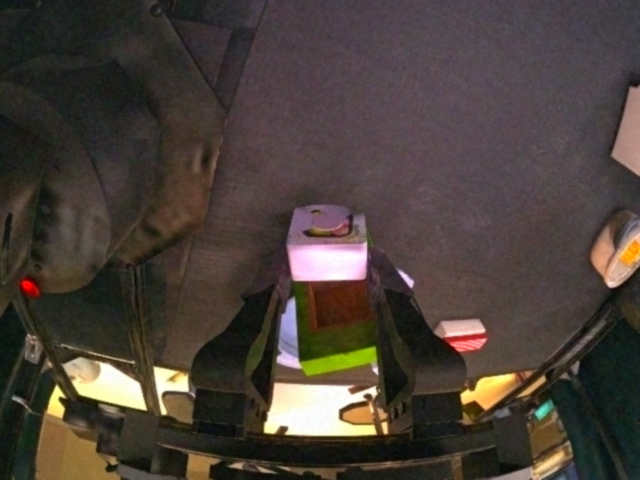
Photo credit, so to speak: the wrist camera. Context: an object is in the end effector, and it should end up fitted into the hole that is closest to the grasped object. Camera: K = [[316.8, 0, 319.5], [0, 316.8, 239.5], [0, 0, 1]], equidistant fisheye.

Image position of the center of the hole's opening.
(341, 295)
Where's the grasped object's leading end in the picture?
(330, 256)
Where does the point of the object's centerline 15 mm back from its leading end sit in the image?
(328, 233)
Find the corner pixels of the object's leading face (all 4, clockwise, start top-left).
(300, 237), (362, 235), (366, 280), (291, 281)
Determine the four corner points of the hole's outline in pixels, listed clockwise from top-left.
(308, 279), (366, 266), (380, 314), (313, 328)
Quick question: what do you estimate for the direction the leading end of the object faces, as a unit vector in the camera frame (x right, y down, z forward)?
[0.07, 0.82, 0.57]
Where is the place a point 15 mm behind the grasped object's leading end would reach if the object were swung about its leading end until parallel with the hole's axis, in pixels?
(324, 235)
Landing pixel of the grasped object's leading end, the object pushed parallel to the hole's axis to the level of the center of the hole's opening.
(340, 295)
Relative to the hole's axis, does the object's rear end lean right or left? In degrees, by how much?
9° right
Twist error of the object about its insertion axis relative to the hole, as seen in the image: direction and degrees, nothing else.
clockwise 8°
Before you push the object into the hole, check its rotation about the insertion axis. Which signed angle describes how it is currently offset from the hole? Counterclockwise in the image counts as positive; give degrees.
-8°
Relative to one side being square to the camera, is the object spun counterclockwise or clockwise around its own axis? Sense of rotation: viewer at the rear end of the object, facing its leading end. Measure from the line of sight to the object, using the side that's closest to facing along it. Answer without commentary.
Clockwise
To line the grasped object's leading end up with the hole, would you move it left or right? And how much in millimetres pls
1 mm right
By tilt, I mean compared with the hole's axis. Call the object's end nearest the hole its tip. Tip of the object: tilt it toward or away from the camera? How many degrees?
Away, 3°
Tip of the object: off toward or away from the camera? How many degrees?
Toward, 3°
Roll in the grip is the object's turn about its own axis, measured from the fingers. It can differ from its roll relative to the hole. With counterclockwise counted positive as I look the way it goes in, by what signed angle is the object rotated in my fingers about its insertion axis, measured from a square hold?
-3°
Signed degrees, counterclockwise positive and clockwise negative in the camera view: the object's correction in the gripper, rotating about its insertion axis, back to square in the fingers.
3°
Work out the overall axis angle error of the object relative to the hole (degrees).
9
